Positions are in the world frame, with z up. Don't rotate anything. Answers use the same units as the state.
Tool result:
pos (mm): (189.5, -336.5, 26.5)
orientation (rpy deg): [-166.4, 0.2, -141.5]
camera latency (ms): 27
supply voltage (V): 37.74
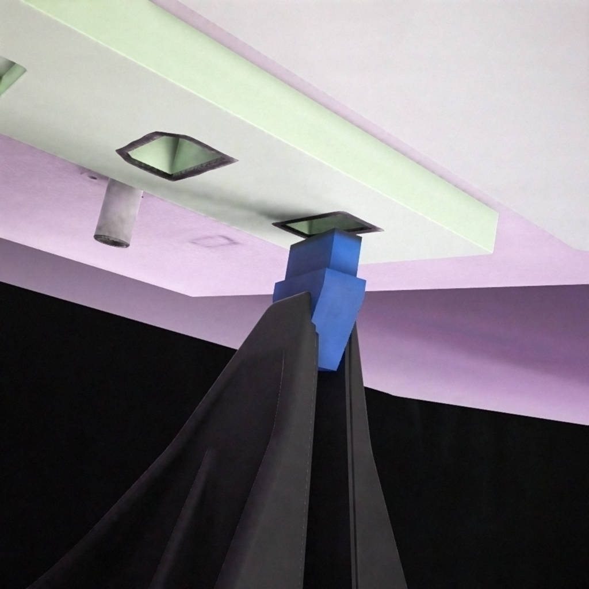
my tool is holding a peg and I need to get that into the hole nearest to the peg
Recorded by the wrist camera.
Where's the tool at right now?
(189.5, -336.5, 26.5)
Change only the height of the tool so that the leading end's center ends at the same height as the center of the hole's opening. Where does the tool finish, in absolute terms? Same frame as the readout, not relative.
(189.5, -336.5, 23.5)
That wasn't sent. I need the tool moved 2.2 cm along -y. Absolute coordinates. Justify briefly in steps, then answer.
Now at (189.5, -336.5, 26.5)
Move by (0.0, -22.0, 0.0)
x: 189.5 + 0.0 = 189.5
y: -336.5 - 22.0 = -358.5
z: 26.5 + 0.0 = 26.5
So: (189.5, -358.5, 26.5)
